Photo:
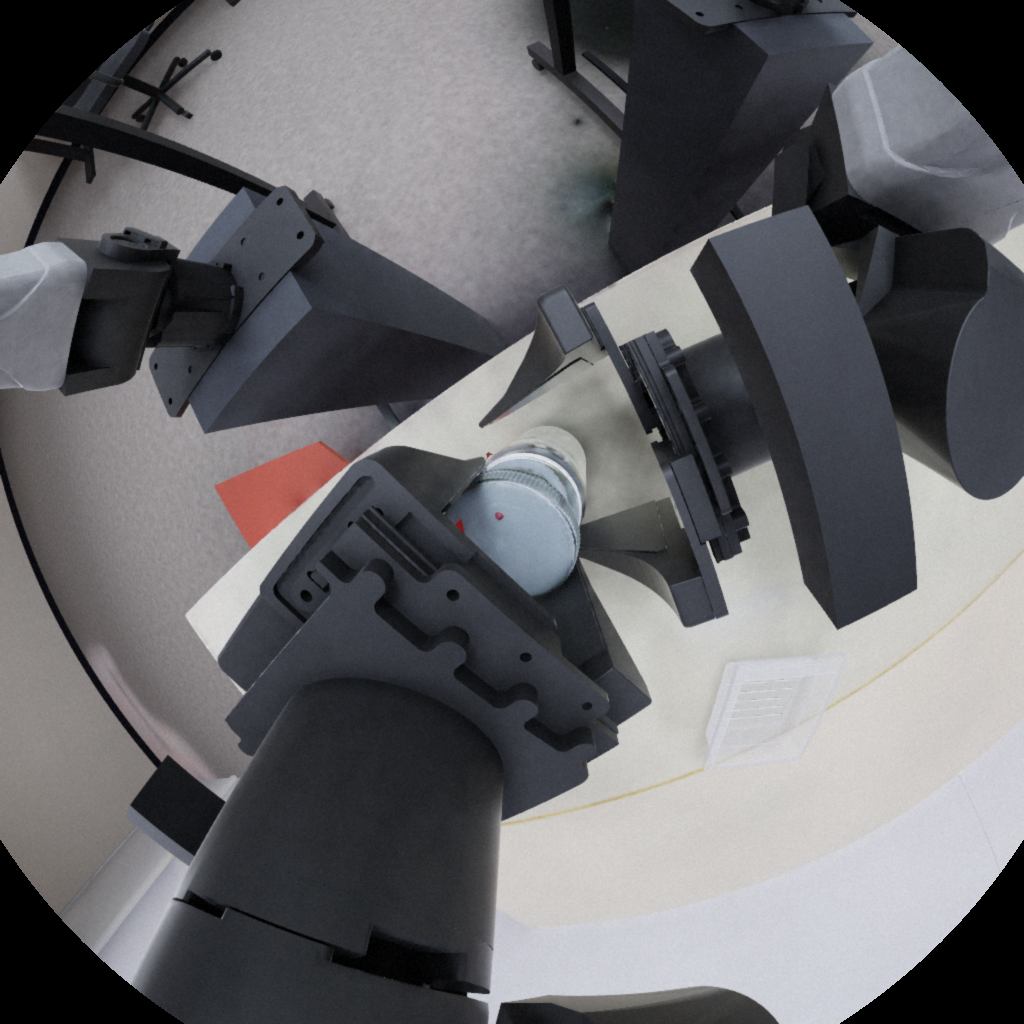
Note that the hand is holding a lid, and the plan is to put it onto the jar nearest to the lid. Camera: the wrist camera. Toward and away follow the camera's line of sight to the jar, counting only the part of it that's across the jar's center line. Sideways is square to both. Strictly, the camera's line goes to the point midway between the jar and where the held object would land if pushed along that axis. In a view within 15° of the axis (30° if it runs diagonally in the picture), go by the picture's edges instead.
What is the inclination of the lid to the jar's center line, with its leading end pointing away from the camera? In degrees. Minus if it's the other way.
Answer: -12

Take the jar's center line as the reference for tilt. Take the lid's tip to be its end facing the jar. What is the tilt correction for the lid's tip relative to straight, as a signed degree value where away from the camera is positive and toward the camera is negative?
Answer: +12°

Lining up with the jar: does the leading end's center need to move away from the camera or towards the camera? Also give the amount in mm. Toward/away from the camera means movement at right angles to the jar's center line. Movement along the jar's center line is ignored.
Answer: Towards, 6 mm

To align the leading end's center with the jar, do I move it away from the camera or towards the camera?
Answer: Towards

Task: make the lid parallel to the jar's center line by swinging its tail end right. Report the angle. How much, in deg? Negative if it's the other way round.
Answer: 1

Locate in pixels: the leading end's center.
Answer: [513, 531]

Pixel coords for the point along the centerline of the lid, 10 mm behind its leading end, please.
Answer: [505, 544]

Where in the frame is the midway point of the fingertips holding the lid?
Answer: [521, 516]

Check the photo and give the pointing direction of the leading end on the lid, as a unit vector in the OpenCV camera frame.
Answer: [0.27, -0.45, 0.85]

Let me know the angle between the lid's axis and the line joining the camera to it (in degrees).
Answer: 34°

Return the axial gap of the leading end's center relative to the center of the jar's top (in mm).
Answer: 7 mm

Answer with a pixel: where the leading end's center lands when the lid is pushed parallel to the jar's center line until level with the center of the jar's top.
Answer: [516, 525]

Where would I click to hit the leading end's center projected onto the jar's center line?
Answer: [520, 518]

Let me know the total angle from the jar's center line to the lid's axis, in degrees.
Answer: 12°
